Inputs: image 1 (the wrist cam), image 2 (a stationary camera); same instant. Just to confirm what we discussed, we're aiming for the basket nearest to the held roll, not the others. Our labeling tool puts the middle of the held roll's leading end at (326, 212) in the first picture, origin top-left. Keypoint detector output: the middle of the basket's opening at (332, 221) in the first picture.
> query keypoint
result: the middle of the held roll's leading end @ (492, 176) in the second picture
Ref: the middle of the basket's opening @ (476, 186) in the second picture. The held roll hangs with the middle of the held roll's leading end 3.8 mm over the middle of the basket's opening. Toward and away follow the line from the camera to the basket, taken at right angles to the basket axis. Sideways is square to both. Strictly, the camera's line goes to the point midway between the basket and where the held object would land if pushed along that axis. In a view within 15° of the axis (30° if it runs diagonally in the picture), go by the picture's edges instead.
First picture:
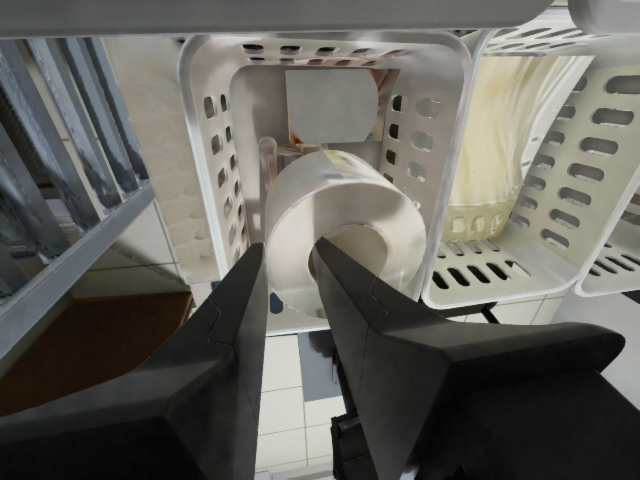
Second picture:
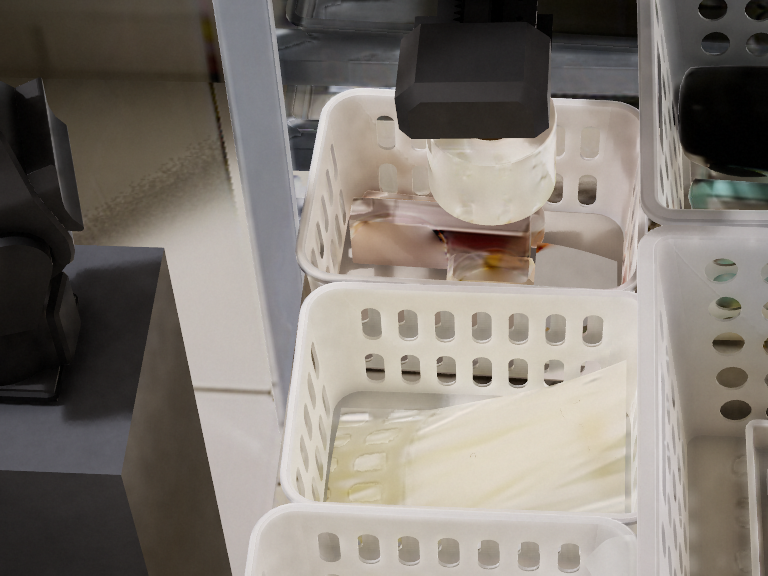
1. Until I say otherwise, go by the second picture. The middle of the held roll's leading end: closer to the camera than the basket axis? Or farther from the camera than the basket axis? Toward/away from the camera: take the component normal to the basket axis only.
Farther
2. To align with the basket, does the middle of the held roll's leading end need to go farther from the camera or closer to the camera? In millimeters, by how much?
3.1 mm closer
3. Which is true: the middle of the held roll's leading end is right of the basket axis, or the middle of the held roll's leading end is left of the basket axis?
Right
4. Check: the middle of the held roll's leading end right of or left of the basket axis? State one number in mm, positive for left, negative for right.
-7.2
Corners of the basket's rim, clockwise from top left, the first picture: (178, 32), (476, 44), (410, 316), (238, 336)
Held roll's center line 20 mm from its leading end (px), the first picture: (335, 232)
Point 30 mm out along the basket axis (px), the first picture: (346, 251)
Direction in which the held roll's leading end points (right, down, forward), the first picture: [-0.17, -0.51, 0.84]
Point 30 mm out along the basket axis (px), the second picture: (476, 143)
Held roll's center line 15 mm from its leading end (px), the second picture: (491, 155)
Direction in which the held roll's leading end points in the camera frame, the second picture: [0.06, 0.61, 0.79]
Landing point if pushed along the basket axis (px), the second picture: (492, 181)
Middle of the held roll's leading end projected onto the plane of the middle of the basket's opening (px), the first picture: (325, 209)
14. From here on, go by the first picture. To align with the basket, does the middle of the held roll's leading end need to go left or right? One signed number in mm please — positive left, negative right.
-0.7
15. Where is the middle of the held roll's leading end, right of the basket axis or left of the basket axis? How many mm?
0.7 mm left
